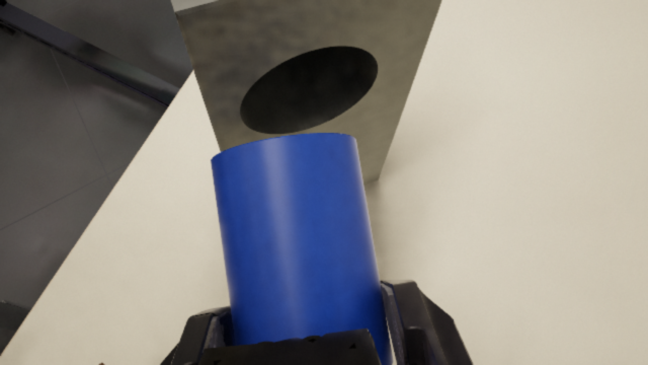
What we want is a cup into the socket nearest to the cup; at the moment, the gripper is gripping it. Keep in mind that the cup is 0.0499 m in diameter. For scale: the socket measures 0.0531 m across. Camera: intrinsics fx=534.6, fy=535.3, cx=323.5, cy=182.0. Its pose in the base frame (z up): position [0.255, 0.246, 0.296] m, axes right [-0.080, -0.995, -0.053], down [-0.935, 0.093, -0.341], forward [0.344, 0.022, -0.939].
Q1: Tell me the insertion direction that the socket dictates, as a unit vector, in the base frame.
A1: [0.96, 0.27, 0.00]
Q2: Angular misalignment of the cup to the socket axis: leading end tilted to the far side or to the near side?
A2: Near side
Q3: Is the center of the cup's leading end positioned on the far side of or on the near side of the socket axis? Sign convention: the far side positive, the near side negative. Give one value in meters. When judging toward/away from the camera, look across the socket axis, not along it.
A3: -0.0051
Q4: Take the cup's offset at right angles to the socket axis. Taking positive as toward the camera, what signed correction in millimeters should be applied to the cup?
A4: -5.1 mm
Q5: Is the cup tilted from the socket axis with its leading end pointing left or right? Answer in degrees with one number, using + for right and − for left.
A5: 13
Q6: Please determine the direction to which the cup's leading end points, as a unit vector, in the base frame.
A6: [0.97, 0.07, 0.23]
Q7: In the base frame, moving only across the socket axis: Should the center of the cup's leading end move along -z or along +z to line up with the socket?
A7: -z
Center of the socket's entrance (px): [310, 94]
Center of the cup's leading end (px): [284, 151]
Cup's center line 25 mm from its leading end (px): [295, 223]
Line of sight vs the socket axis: 61°
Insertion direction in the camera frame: [-0.35, -0.87, 0.34]
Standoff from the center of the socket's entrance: 0.0196 m
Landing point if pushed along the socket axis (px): [266, 104]
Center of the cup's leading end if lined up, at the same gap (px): [329, 140]
